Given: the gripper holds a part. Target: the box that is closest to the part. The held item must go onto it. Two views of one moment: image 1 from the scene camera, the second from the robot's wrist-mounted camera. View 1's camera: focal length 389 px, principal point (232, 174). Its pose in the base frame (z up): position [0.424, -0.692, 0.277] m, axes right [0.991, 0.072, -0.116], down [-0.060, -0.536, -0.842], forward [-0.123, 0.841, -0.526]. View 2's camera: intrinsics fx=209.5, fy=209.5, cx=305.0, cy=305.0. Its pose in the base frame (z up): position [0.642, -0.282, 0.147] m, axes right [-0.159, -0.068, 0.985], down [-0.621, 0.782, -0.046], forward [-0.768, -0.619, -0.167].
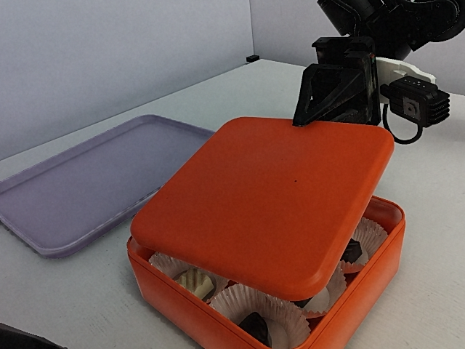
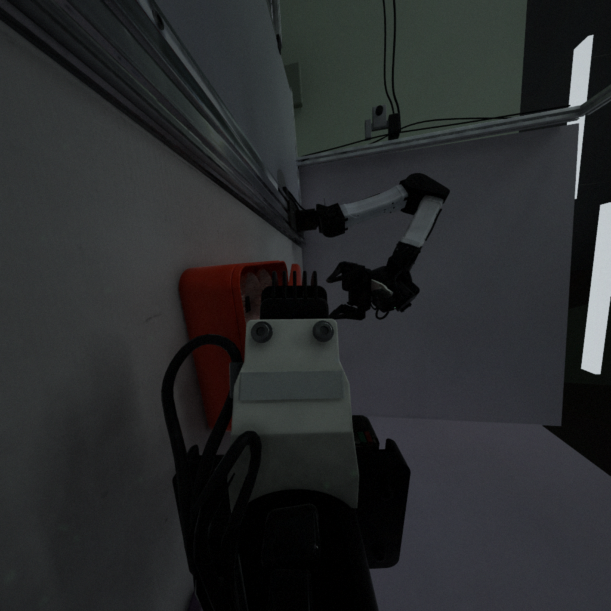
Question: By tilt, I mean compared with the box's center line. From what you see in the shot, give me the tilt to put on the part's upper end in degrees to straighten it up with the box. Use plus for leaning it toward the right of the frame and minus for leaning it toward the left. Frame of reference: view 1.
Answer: 10°
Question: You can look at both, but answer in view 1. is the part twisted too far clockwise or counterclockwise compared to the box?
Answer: counterclockwise
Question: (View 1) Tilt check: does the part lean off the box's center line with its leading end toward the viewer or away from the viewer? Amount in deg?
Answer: 5° away
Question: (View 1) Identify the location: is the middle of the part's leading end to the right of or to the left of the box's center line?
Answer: right
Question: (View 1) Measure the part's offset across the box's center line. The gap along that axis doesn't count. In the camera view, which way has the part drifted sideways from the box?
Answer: To the right
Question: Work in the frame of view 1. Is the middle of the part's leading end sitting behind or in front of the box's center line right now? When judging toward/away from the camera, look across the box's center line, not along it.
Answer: behind
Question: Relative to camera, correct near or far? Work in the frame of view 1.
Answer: Near
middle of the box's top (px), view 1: (263, 225)
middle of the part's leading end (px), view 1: (261, 187)
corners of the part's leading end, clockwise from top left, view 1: (234, 121), (402, 135), (314, 312), (122, 238)
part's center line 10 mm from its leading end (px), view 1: (258, 178)
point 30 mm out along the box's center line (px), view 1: (260, 197)
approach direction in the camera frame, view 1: [0.12, 0.84, 0.53]
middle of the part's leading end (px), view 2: (292, 346)
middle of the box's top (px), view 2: (277, 330)
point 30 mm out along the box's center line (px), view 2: (298, 329)
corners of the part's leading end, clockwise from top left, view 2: (292, 261), (294, 362), (292, 474), (285, 302)
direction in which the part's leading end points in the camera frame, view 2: [-1.00, 0.02, -0.03]
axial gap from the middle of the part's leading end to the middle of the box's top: 23.7 mm
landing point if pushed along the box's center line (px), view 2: (274, 346)
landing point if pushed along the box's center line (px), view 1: (263, 208)
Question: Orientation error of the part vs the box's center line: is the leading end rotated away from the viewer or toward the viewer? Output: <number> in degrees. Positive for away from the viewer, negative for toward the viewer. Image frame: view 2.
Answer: -11
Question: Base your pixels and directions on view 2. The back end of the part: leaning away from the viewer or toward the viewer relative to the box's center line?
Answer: away
